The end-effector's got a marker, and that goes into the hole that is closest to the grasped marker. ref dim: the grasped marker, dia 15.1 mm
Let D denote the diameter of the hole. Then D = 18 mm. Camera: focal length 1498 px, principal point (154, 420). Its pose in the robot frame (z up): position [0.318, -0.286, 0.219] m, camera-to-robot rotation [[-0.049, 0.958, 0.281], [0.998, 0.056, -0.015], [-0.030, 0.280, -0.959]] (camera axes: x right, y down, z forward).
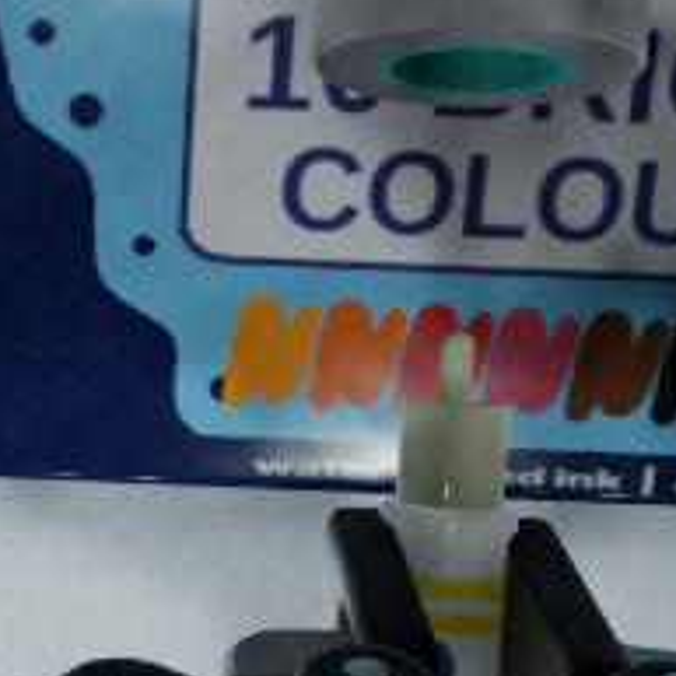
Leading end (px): (459, 331)

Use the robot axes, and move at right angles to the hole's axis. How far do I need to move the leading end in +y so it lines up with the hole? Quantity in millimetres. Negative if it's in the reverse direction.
0

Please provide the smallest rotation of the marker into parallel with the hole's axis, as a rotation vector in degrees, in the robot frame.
[0, -4, 0]
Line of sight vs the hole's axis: 76 degrees
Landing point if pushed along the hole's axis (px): (473, 78)

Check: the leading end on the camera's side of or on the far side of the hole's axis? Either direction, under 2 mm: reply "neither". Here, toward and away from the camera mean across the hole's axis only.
Far side

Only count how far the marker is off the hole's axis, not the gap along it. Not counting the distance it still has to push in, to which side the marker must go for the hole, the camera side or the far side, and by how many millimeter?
To the camera side, 3 mm.
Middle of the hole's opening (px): (475, 71)

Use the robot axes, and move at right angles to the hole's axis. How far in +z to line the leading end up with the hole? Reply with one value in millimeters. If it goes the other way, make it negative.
3

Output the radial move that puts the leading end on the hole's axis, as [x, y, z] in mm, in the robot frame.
[-1.0, -0.4, 3.1]

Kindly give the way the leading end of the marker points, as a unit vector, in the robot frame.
[-0.98, 0.00, -0.22]
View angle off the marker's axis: 90 degrees

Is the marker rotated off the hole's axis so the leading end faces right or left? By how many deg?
1 degree right

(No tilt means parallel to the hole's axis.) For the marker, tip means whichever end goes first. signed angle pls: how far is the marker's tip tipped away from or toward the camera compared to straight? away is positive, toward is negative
-4°
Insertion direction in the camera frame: [0.06, -1.00, 0.01]
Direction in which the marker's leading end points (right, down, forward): [0.05, -1.00, -0.06]
